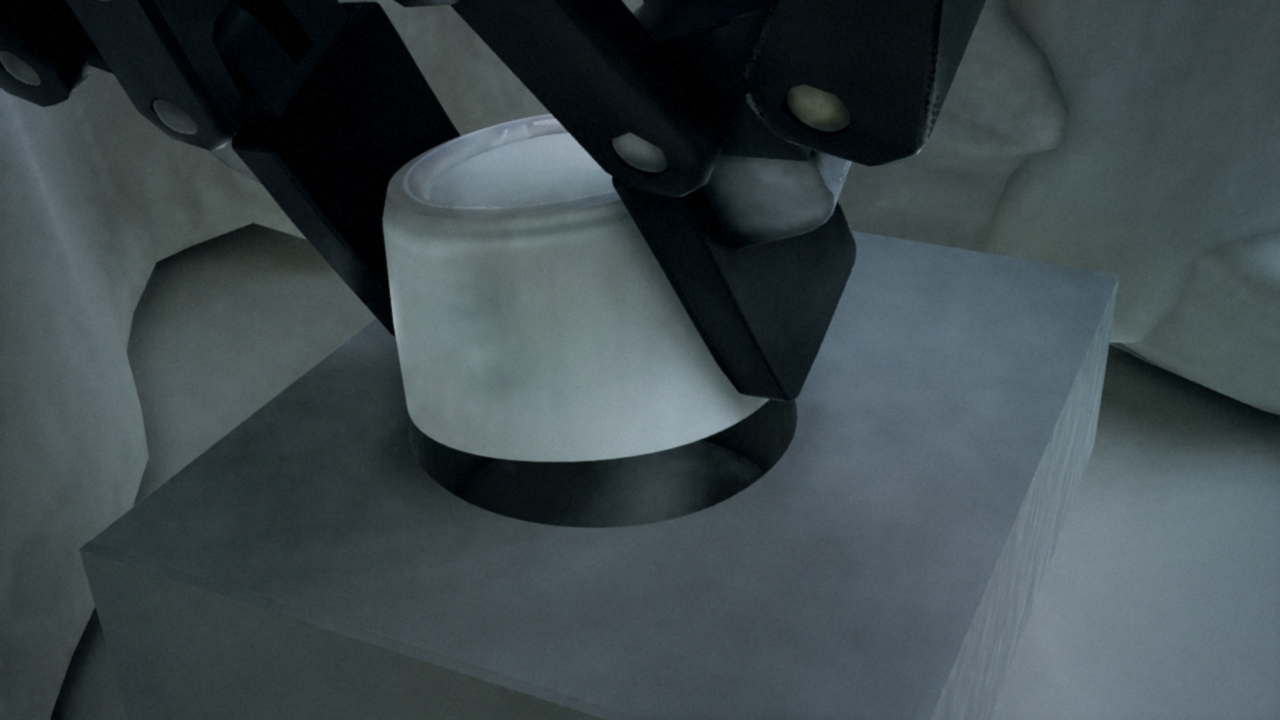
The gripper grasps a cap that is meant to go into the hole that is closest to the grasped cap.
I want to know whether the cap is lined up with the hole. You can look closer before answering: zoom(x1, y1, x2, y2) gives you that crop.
zoom(260, 10, 900, 650)
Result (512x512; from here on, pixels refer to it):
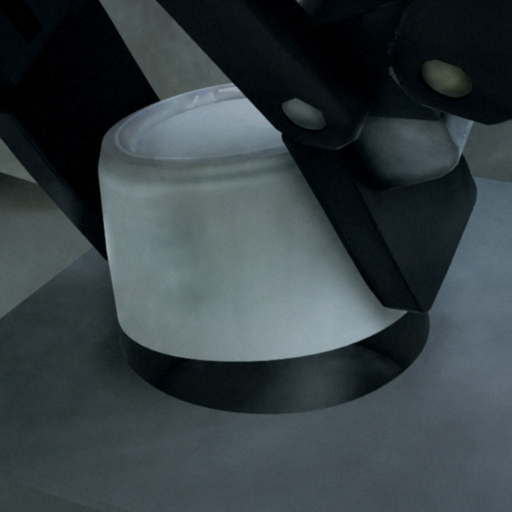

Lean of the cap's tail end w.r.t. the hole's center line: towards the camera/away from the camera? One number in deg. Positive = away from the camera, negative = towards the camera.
7

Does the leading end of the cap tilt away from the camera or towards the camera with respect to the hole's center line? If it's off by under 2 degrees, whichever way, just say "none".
Towards

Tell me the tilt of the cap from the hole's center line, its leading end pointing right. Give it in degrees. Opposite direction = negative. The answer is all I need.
3

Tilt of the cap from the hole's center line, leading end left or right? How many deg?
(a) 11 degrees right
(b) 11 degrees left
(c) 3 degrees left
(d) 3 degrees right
d

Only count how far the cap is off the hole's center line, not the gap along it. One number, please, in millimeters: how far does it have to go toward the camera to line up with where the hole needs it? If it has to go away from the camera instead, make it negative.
+0.7 mm
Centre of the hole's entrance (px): (274, 321)
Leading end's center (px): (270, 294)
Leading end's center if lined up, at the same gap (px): (273, 296)
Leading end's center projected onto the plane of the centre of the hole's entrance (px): (272, 319)
